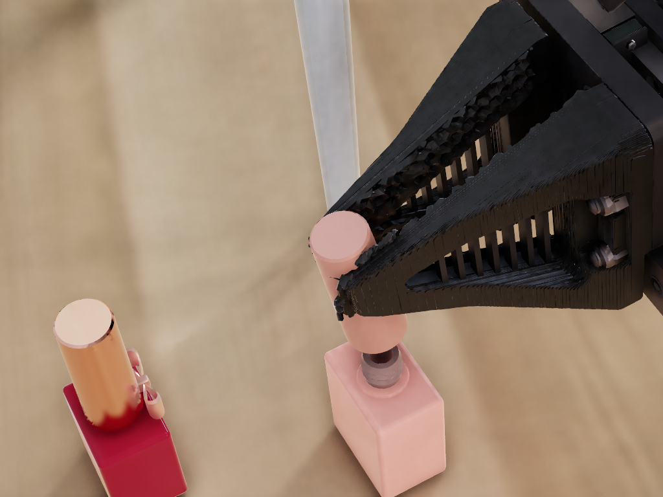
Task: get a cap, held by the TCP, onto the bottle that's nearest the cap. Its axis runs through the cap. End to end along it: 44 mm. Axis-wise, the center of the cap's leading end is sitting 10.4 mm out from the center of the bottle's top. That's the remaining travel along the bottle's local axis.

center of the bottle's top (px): (380, 353)
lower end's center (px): (376, 325)
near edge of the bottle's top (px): (382, 369)
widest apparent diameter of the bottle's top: 37 px
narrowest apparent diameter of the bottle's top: 31 px
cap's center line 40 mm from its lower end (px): (342, 243)
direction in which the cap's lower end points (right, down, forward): [0.23, 0.55, 0.80]
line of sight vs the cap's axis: 33.0°
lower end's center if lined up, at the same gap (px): (378, 331)
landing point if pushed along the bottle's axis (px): (378, 348)
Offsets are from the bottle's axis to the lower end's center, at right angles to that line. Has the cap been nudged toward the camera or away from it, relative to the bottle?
Away from it
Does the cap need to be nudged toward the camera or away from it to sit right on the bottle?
Toward it
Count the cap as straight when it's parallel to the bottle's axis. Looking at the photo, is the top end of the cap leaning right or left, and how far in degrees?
Left, 9.0°
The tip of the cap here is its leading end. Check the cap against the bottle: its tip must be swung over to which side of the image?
Left
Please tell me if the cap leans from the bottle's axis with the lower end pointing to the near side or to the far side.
far side
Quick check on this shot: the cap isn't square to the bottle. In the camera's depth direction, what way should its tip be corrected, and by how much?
Toward the camera, 3.9°
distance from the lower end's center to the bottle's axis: 2.0 mm
